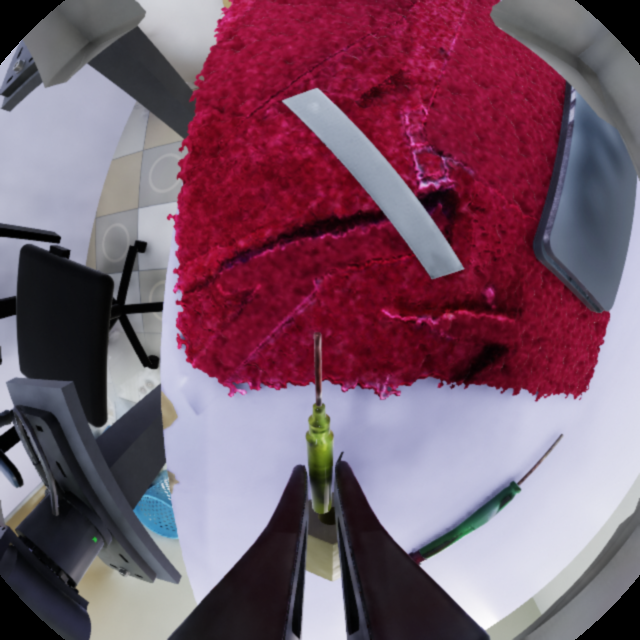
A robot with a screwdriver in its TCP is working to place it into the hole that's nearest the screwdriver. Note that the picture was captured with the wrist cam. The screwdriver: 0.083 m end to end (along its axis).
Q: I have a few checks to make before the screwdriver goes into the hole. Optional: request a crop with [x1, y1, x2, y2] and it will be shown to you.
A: [260, 410, 410, 560]
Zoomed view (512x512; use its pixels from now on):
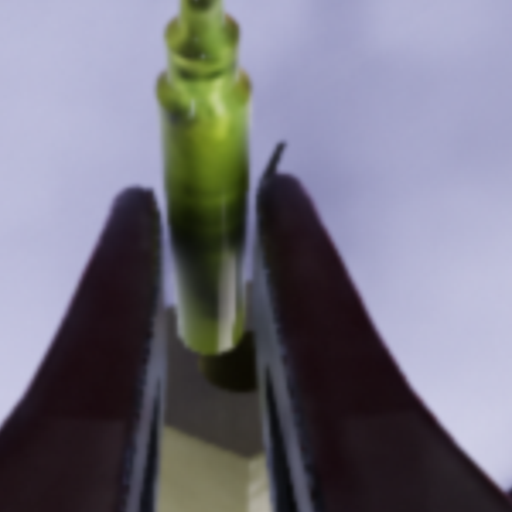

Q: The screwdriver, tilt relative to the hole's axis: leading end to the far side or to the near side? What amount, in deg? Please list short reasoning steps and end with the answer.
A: If it were straight, the screwdriver would be seen about 40° from end-on
It's seen about 28° from end-on
Its back end leans 40 - 28 = 12° to the near side, so its leading end points to the far side
Answer: 12 degrees to the far side

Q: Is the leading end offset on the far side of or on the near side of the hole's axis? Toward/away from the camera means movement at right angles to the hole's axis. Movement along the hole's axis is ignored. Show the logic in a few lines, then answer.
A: Leading end at (211, 329), hole at (242, 361)
Gap along the axis ≈ 12.7 mm
Pushed straight in, it lands at (213, 386)
Its miss has a component of 24.8 px to the near side
Scale that way ≈ 5.47 px/mm
Offset = 24.8 / 5.47 = 4.5 mm
Answer: near side
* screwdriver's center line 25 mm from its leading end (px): (207, 222)
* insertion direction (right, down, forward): [0.02, 0.98, 0.21]
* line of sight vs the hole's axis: 38 degrees
